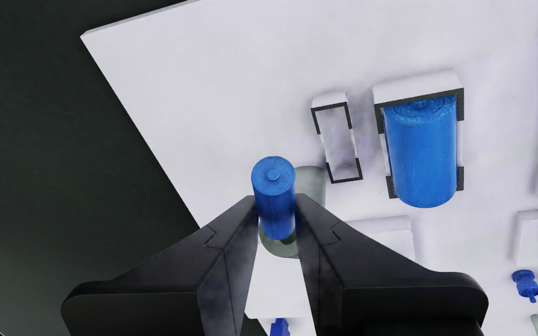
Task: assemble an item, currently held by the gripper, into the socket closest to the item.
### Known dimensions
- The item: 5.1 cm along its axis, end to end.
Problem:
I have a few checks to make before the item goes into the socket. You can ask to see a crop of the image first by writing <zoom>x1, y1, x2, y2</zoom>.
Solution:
<zoom>190, 130, 340, 280</zoom>
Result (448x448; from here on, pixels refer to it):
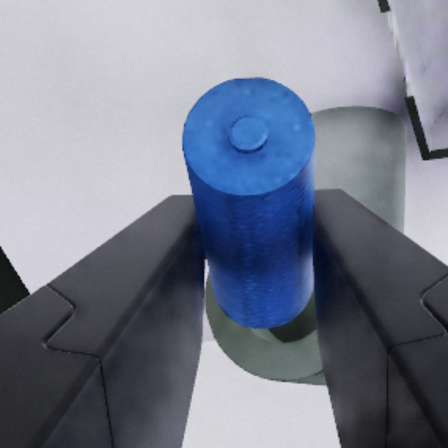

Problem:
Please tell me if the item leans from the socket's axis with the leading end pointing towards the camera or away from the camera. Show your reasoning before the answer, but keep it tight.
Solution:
Leading end at (262, 282)
50 mm back along its center line: (244, 133)
If it were straight, that would be at (123, 232)
The difference has a component of 71.0 px towards the camera
At about 8.53 px/mm, that's 71.0 / 8.53 = 8.3 mm
Its rear end leans asin(8.3 / 50) = 10° that way, so its leading end points away from the camera
Final answer: away

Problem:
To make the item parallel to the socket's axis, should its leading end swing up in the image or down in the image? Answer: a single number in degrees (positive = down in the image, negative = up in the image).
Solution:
-17

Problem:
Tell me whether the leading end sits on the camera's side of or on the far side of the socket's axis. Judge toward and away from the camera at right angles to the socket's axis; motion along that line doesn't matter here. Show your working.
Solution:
Leading end at (262, 282), socket at (283, 293)
Gap along the axis ≈ 19.1 mm
Pushed straight in, it lands at (298, 294)
Its miss has a component of 14.3 px towards the camera
Scale that way ≈ 5.96 px/mm
Offset = 14.3 / 5.96 = 2.4 mm
Final answer: camera's side
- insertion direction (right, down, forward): [0.32, 0.24, 0.92]
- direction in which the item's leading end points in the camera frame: [0.06, 0.45, 0.89]
